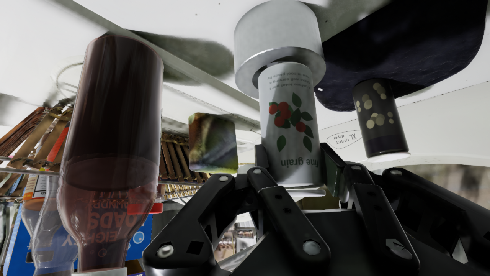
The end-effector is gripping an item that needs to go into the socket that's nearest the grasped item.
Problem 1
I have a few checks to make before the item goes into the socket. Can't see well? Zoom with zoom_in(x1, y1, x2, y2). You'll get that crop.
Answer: zoom_in(130, 30, 350, 250)
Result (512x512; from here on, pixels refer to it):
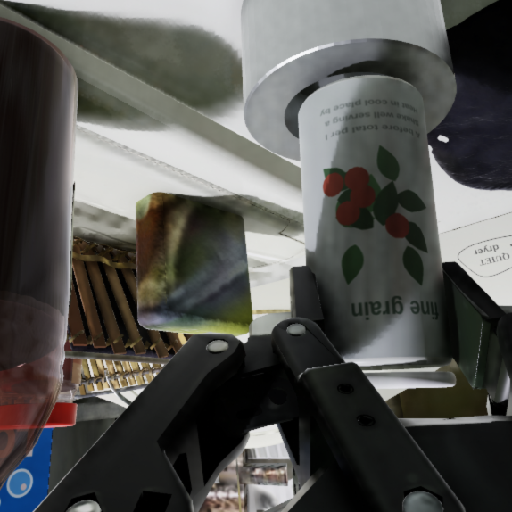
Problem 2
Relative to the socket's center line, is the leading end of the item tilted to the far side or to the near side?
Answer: near side
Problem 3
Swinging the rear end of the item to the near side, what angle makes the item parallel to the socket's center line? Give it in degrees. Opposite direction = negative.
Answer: +5
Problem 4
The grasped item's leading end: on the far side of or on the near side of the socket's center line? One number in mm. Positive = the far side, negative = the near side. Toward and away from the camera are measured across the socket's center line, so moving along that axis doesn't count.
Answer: -8.8
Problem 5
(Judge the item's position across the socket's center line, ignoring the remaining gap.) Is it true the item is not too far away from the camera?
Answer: Yes
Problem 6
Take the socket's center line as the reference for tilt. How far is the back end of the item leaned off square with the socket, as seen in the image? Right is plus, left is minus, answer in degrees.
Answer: -3°
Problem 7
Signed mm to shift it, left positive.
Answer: 4.2 mm
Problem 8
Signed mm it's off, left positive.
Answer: -4.2 mm
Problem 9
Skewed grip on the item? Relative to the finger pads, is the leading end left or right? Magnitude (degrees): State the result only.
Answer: right, 1°
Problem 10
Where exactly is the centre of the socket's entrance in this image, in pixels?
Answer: (347, 113)
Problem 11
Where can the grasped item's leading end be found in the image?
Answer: (359, 106)
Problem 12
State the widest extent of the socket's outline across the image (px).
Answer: 131 px
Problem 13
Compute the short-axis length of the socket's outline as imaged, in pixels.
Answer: 72 px
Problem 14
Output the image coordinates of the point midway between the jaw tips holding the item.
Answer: (370, 288)
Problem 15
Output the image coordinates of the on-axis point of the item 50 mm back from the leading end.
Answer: (368, 250)
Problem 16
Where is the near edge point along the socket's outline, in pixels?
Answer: (342, 73)
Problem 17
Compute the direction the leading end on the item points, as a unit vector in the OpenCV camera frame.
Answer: [-0.02, -0.97, 0.24]
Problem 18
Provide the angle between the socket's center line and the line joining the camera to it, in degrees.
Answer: 57°
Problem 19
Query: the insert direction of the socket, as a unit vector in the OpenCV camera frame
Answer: [-0.04, -0.94, 0.33]
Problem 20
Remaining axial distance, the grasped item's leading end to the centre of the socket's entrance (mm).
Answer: 3.6 mm
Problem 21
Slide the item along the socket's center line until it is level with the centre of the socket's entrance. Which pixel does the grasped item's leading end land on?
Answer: (358, 97)
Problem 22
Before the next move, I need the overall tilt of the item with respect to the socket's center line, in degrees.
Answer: 6°
